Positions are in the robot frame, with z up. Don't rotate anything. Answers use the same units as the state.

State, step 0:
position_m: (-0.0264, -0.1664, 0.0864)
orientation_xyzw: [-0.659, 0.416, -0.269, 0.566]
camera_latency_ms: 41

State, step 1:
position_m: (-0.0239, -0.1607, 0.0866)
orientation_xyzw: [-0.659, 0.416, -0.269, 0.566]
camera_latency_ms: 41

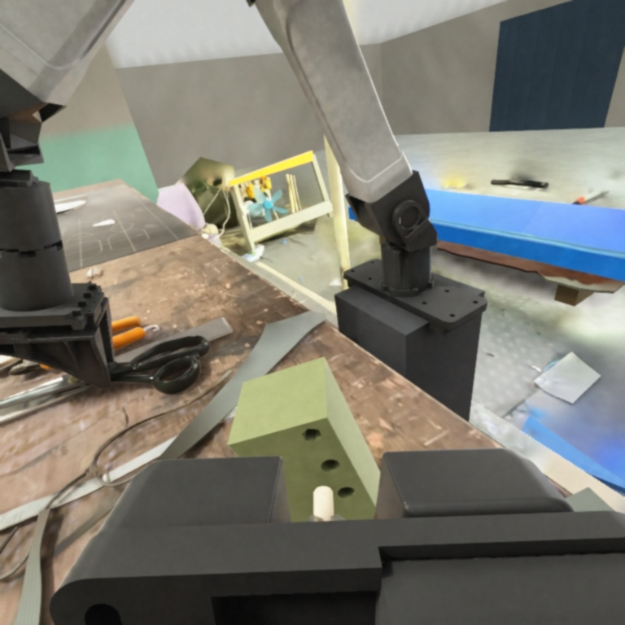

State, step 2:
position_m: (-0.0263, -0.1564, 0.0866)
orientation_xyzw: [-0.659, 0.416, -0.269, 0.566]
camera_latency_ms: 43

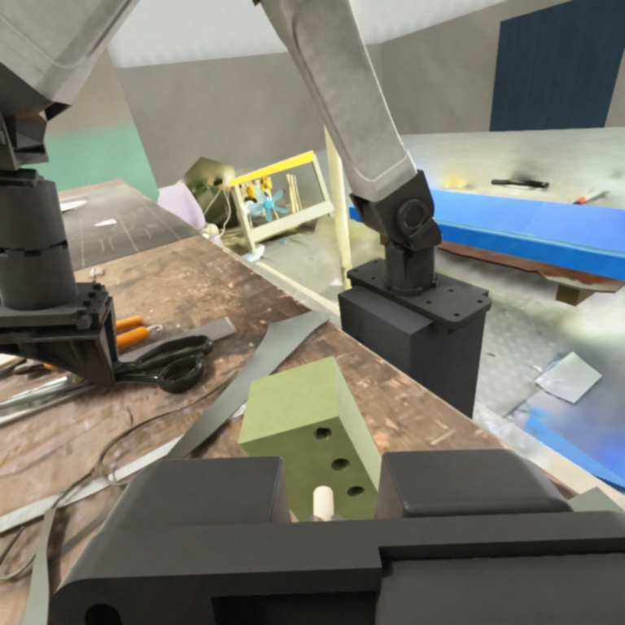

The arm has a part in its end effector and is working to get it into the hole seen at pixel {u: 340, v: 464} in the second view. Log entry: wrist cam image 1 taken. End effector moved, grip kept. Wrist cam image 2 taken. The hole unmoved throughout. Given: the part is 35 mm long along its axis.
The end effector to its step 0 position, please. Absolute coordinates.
(-0.0264, -0.1664, 0.0864)
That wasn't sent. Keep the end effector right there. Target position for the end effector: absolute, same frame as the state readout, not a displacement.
(-0.0263, -0.1564, 0.0866)
